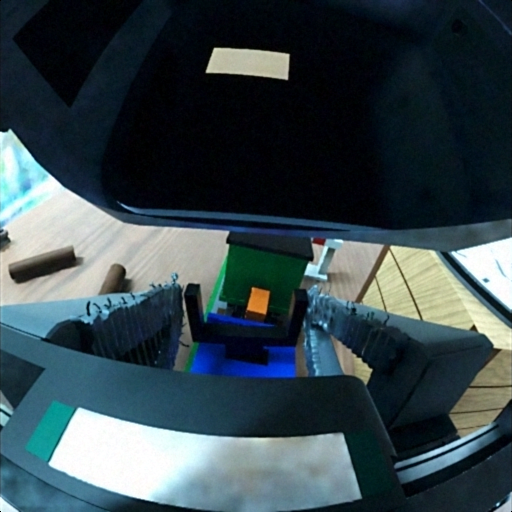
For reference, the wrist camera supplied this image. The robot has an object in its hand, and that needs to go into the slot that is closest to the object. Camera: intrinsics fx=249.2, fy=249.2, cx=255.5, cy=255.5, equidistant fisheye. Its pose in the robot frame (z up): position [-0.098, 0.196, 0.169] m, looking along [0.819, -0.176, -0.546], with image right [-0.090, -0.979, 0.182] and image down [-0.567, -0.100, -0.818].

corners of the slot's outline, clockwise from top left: [230, 343], [267, 350], [265, 364], [227, 356]
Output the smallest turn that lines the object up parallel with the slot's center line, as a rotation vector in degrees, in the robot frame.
[7, -1, 0]
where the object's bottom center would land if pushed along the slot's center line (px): [243, 353]
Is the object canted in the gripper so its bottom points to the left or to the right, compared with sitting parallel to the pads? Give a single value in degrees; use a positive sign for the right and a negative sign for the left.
1
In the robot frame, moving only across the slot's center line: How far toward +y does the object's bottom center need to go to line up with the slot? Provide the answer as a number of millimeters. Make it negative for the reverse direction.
-3
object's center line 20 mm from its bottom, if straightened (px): [250, 327]
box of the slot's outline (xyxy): [227, 343, 267, 364]
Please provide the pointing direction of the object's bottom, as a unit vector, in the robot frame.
[-0.02, -0.13, -0.99]
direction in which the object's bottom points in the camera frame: [-0.06, 0.84, 0.55]
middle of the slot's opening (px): [247, 353]
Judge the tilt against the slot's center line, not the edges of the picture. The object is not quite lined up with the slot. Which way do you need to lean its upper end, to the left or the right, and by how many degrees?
To the right, 7°
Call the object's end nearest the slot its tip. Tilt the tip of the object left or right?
Left
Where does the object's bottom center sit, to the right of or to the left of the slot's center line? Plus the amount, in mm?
3 mm left
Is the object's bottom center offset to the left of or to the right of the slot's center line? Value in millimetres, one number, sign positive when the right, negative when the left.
-3
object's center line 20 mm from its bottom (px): [245, 326]
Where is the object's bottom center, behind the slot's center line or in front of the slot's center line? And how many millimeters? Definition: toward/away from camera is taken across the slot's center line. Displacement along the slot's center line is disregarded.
1 mm in front
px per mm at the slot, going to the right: 1.8
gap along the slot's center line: 4 mm
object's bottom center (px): [244, 349]
